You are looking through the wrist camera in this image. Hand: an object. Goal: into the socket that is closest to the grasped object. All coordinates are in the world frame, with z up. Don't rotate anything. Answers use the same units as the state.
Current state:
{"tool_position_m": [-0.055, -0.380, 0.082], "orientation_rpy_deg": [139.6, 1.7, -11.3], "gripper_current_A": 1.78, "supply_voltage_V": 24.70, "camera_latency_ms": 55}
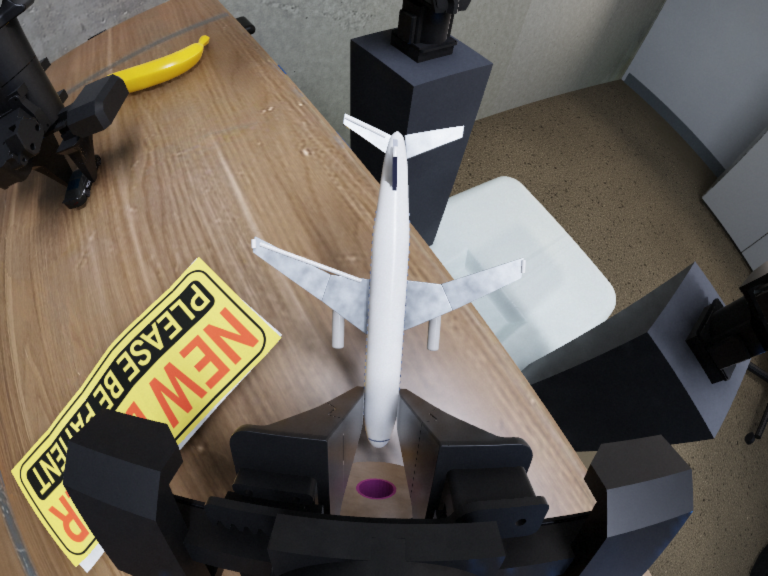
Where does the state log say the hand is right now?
[-0.055, -0.380, 0.082]
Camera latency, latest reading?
55 ms
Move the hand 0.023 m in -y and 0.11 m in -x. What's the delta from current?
[-0.110, -0.023, 0.000]
